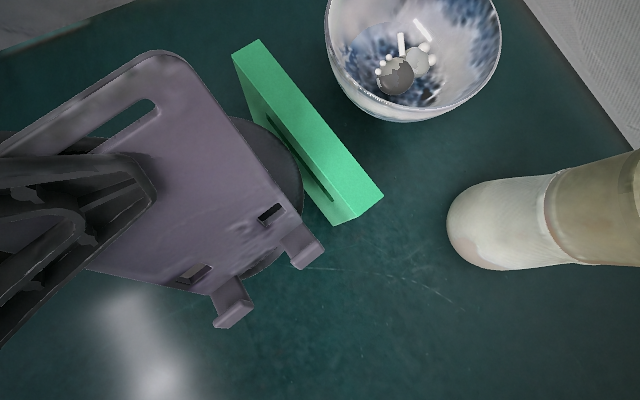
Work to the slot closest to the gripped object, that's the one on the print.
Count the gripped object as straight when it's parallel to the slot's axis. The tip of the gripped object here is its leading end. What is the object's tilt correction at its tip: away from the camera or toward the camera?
The tip needs 4° away from the camera.
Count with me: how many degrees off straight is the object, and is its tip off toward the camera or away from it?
4 degrees, toward the camera.
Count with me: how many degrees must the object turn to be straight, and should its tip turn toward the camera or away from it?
4 degrees, away from the camera.
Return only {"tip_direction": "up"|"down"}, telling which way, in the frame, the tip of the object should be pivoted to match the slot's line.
{"tip_direction": "down"}
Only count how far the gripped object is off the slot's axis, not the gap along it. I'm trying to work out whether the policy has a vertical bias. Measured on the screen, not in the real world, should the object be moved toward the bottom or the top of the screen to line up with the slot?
Bottom
